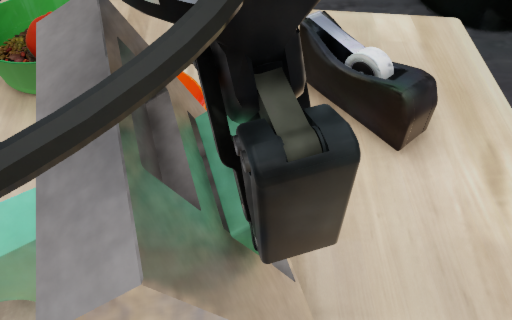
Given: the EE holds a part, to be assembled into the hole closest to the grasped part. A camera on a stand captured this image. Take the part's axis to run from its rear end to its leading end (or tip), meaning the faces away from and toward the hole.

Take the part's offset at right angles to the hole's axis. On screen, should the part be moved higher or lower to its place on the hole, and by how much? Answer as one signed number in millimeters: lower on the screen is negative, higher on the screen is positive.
+5 mm
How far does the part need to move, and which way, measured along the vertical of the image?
5 mm toward the top
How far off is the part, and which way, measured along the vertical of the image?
5 mm toward the bottom
